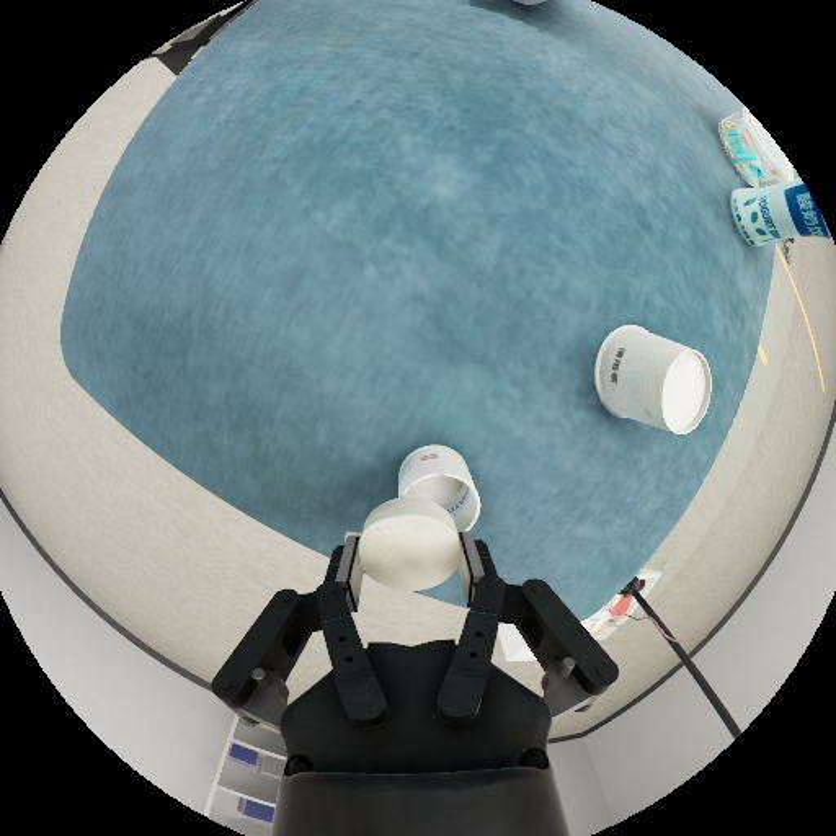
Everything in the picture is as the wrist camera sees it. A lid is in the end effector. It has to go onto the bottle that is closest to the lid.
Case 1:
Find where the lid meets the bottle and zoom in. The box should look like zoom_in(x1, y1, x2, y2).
zoom_in(290, 440, 510, 660)
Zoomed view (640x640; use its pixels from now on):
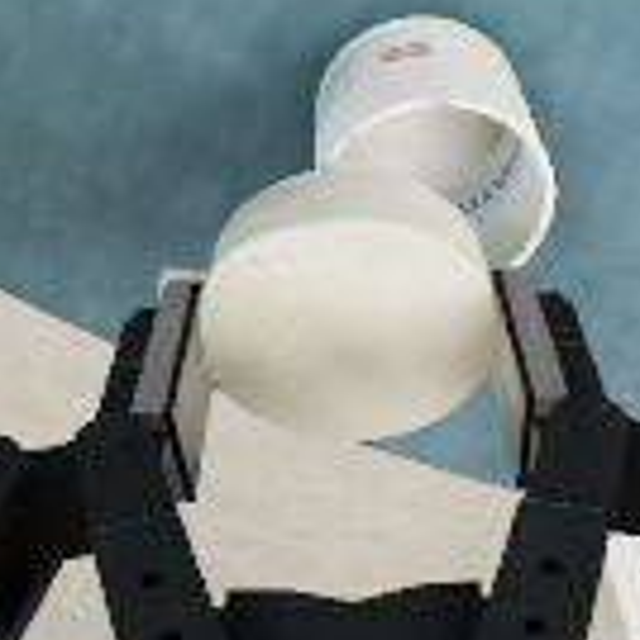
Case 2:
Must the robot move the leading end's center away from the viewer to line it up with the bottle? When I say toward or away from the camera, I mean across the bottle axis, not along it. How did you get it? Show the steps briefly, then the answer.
Leading end at (348, 280), bottle at (435, 205)
Gap along the axis ≈ 9.8 mm
Pushed straight on, it lands at (347, 252)
Its miss has a component of 38.9 px away from the viewer
Scale that way ≈ 4.04 px/mm
Offset = 38.9 / 4.04 = 9.6 mm
=> No
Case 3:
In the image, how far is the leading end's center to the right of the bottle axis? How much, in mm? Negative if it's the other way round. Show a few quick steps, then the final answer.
Leading end at (348, 280), bottle at (435, 205)
Gap along the axis ≈ 9.8 mm
Pushed straight on, it lands at (347, 252)
Its miss has a component of 91.4 px to the left
Scale that way ≈ 4.98 px/mm
Offset = 91.4 / 4.98 = 18.4 mm
=> -18.4
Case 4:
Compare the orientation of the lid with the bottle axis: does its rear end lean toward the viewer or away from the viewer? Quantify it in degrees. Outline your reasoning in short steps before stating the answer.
If it were straight, the lid would be seen about 37° from end-on
It's seen about 38° from end-on
Its rear end leans 38 - 37 = 1° away from the viewer, so its leading end points toward the viewer
=> 1 degree away
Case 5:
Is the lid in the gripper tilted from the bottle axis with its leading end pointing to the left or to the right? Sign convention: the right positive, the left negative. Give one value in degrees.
0
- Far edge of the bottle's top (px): (441, 300)
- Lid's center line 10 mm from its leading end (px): (348, 313)
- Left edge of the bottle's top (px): (312, 216)
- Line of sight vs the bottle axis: 33 degrees
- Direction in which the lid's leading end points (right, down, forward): [-0.03, -0.28, 0.96]
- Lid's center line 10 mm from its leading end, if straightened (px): (348, 312)
